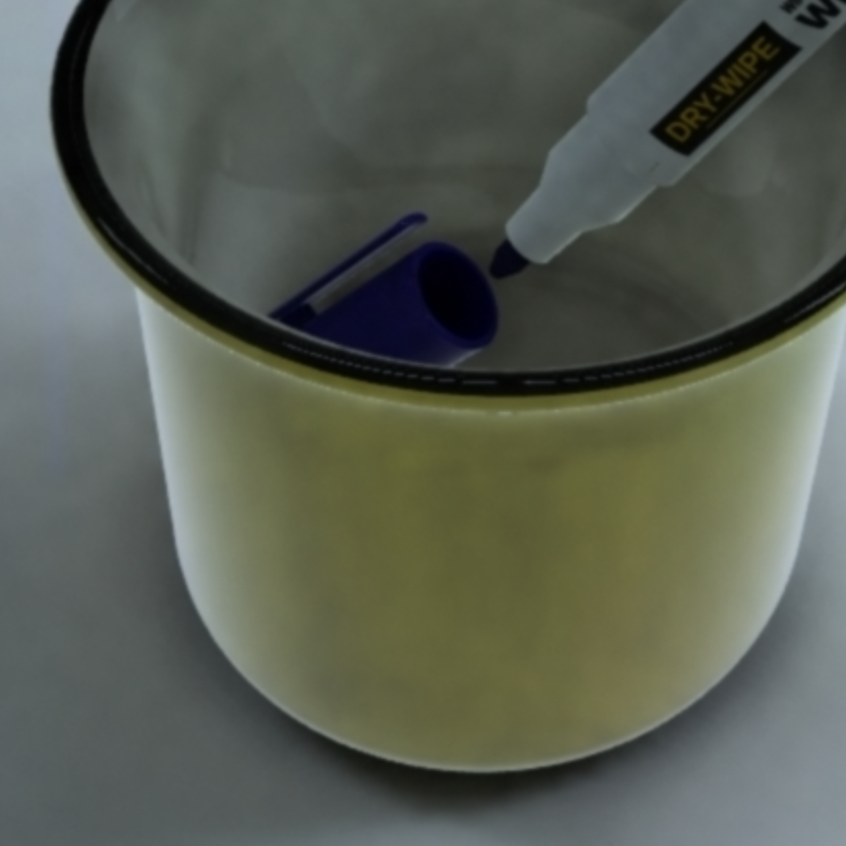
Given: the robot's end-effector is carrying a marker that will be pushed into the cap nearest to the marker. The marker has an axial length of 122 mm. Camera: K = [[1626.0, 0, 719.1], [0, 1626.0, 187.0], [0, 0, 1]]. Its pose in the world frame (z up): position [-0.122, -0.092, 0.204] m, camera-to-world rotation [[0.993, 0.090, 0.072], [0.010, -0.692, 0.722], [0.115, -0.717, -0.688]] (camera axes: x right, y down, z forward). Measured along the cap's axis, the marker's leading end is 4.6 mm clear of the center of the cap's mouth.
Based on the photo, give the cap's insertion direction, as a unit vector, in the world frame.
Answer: [-0.69, 0.00, -0.73]

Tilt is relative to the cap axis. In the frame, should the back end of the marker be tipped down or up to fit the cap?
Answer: down

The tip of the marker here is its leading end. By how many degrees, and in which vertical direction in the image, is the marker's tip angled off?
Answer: 10° down

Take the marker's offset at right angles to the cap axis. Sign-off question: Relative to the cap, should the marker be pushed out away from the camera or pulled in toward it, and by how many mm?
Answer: In toward the camera, 2.6 mm

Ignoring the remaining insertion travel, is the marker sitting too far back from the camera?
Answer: Yes.

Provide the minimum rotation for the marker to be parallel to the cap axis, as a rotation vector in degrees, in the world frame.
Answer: [5, 8, -5]
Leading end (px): (492, 275)
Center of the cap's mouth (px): (456, 294)
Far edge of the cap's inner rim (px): (481, 278)
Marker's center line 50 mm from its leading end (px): (751, 24)
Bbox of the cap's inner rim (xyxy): [418, 249, 492, 340]
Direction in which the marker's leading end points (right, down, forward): [-0.67, 0.61, 0.42]
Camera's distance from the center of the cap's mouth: 21.6 cm
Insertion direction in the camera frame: [-0.76, 0.46, 0.45]
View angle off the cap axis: 53 degrees
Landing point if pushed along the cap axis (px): (468, 290)
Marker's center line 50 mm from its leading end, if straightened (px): (792, 88)
